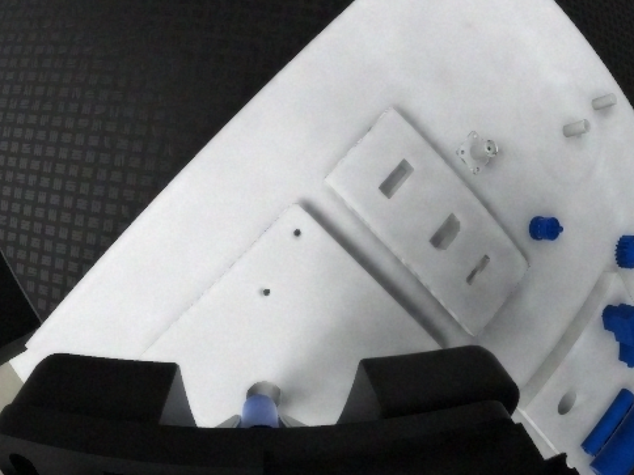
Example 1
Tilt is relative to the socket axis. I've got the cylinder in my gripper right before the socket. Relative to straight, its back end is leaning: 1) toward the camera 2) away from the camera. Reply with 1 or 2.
1

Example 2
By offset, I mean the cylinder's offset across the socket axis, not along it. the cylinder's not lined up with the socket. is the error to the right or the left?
to the left

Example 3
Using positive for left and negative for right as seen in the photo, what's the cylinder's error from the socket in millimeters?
+2.5 mm

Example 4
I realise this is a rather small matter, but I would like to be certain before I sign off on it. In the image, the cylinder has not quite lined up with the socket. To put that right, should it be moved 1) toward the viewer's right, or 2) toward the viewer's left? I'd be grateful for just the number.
1

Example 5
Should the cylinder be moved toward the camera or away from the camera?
toward the camera

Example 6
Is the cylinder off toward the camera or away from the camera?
away from the camera
